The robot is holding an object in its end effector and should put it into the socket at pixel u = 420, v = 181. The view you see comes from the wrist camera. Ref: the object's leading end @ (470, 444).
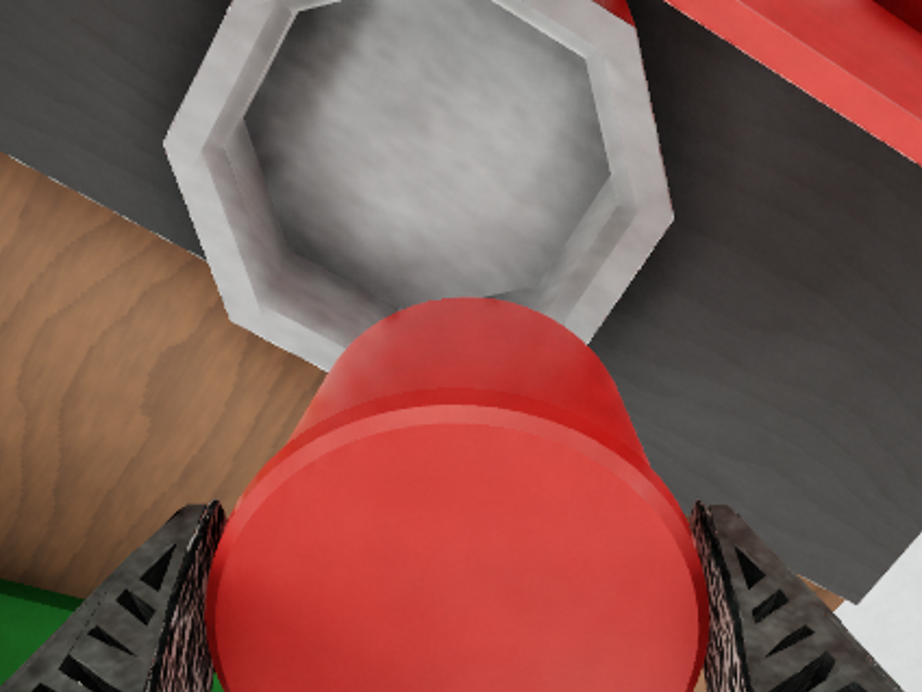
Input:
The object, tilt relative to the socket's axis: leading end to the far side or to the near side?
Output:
Far side
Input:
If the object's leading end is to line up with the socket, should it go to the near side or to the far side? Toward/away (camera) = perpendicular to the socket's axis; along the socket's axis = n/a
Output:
Near side
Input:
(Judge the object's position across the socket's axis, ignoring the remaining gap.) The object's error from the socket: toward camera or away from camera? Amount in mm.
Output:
Away from camera, 17 mm.
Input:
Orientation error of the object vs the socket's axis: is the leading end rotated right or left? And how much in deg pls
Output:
0°
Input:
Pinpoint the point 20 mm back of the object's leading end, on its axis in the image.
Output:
(463, 546)
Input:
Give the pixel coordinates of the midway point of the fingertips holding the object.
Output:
(460, 504)
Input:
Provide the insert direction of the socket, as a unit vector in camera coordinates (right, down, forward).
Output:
[-0.01, -0.47, 0.88]
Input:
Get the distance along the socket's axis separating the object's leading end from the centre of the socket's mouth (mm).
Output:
28 mm
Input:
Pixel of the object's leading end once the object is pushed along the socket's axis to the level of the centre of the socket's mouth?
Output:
(477, 330)
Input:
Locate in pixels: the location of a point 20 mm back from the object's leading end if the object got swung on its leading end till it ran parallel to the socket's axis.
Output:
(462, 554)
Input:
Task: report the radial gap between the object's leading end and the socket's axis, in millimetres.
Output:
20 mm
